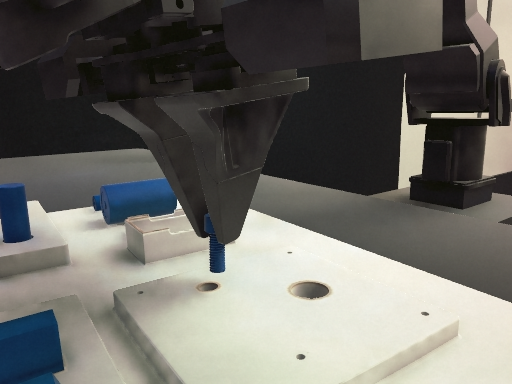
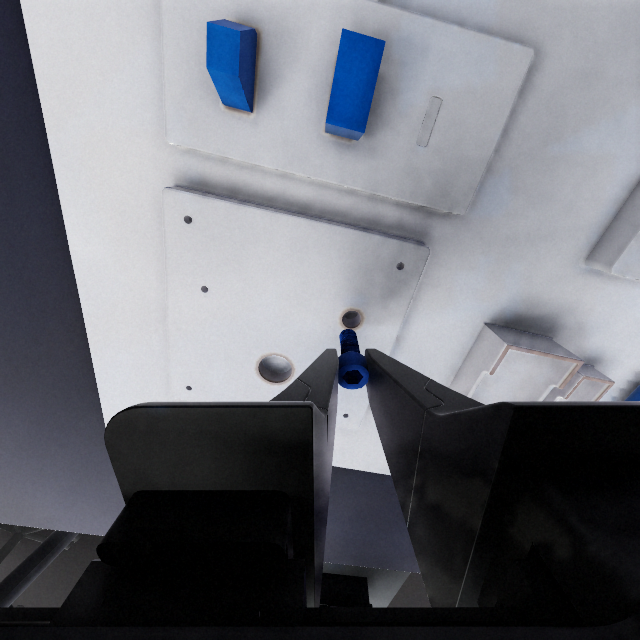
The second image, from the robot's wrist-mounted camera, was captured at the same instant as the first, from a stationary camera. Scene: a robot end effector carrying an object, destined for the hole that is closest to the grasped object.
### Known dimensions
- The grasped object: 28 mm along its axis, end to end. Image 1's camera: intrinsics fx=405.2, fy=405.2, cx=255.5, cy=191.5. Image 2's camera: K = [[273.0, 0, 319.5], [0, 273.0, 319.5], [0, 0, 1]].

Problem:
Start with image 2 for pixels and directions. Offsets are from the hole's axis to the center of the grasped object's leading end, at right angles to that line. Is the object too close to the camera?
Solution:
No.
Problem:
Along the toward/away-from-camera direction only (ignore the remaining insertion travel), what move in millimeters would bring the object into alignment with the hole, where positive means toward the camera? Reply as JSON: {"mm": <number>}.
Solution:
{"mm": 3.9}
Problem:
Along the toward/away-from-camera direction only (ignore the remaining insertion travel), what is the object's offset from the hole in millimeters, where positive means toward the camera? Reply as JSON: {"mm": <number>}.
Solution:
{"mm": -3.9}
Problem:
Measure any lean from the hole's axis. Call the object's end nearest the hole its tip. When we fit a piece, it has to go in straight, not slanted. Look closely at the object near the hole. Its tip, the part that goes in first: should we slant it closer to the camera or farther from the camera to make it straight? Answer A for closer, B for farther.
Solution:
B
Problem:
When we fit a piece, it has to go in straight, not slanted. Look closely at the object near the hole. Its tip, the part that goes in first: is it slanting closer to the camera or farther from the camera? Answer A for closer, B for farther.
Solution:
A
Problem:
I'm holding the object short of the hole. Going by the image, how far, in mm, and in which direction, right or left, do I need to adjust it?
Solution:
2.8 mm, right
